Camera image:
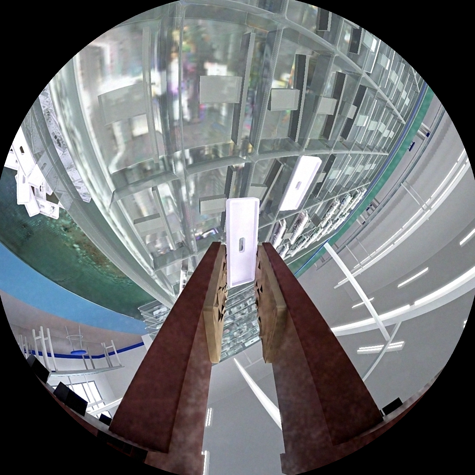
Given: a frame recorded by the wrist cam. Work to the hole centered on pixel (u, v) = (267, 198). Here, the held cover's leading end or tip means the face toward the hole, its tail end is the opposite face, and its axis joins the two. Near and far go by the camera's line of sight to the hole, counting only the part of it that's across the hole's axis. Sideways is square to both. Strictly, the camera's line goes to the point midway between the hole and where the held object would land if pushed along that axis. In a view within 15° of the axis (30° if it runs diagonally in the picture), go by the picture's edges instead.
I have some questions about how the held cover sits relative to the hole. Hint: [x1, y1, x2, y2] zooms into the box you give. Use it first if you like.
[130, 160, 360, 390]
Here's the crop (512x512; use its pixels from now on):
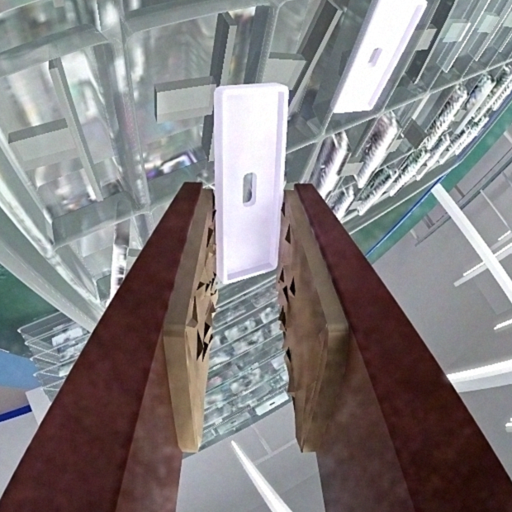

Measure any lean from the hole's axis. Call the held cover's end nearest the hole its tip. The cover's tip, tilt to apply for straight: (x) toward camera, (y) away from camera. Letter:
x

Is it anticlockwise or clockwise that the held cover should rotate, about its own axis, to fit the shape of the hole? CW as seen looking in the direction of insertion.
anticlockwise

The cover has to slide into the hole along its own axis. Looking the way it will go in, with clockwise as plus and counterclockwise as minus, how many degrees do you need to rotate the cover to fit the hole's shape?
-11°

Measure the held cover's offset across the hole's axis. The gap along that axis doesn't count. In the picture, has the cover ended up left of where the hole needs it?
Yes

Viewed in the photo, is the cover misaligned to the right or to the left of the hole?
Left

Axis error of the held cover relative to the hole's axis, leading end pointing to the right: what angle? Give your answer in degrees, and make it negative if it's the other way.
-15

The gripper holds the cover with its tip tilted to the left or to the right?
The tip is tilted to the left.

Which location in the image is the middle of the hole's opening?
(306, 86)

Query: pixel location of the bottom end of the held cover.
(245, 186)

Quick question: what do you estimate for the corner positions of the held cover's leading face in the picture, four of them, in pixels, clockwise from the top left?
(212, 86), (279, 81), (269, 261), (215, 276)

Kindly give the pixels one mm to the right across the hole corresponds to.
5.0

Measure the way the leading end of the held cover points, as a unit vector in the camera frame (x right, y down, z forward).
[-0.44, -0.35, 0.83]

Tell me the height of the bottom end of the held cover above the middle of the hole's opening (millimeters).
10.8 mm

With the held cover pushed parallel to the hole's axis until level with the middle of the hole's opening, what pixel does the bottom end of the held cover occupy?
(216, 142)

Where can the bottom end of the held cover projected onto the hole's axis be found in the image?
(340, 125)
